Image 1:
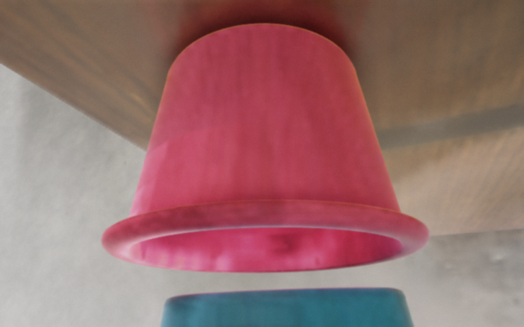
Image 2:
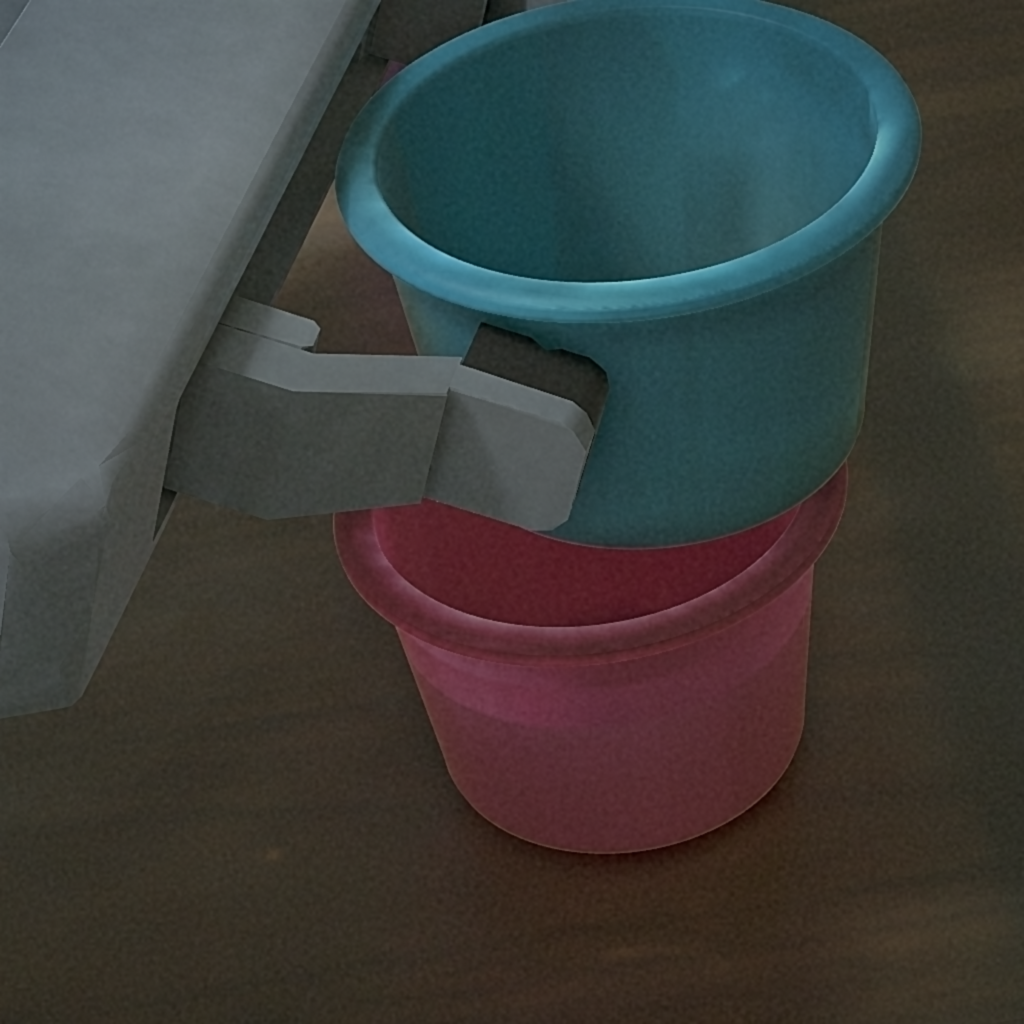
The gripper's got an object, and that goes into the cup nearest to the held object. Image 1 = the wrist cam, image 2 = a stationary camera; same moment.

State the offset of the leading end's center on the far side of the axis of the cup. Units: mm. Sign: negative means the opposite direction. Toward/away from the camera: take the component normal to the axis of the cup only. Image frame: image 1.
10
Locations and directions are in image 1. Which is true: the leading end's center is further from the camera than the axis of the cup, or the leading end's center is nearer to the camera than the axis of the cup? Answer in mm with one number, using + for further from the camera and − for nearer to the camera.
10
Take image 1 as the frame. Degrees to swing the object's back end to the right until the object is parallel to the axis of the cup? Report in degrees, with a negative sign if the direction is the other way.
-1
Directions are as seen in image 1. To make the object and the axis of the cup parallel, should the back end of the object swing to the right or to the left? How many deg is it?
Left, 1°
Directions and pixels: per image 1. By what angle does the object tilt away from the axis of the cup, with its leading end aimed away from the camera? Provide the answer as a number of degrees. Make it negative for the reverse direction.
-1
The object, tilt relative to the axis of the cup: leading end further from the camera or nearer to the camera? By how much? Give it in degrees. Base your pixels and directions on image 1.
Nearer, 1°
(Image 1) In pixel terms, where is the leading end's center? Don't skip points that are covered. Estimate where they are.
[282, 293]
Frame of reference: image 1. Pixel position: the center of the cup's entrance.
[265, 257]
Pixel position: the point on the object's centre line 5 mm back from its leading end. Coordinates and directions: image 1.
[283, 315]
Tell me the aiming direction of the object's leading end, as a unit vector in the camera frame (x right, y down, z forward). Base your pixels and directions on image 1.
[-0.03, -0.92, 0.38]
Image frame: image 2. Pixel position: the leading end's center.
[655, 422]
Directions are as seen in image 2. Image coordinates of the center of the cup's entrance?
[587, 480]
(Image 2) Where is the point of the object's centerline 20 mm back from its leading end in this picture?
[642, 301]
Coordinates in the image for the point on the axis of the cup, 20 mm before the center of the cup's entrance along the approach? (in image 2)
[569, 363]
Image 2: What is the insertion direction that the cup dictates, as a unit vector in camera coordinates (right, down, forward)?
[0.13, 0.77, 0.62]
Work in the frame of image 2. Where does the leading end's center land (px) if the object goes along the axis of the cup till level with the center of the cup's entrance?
[660, 465]
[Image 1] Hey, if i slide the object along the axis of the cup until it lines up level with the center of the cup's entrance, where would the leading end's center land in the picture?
[281, 262]
